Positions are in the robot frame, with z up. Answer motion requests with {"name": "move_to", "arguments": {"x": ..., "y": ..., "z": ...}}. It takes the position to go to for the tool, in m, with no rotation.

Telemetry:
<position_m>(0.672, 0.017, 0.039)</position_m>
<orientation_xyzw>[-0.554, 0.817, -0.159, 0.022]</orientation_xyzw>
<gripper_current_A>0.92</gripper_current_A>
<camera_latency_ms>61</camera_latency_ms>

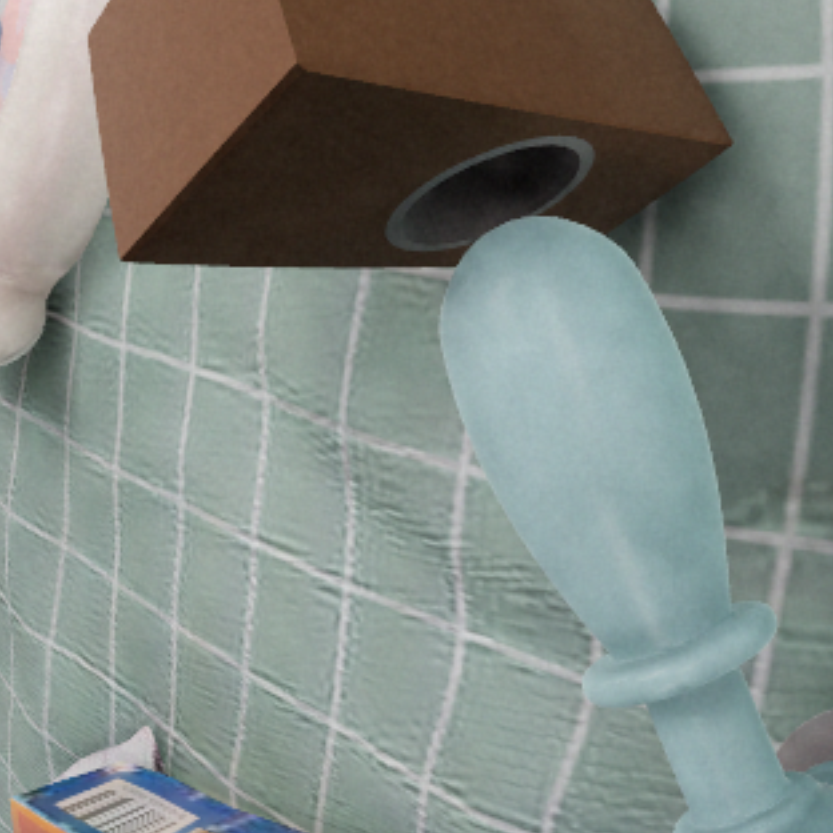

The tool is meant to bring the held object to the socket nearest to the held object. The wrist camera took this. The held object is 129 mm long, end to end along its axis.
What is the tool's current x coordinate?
0.672

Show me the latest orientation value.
[-0.554, 0.817, -0.159, 0.022]
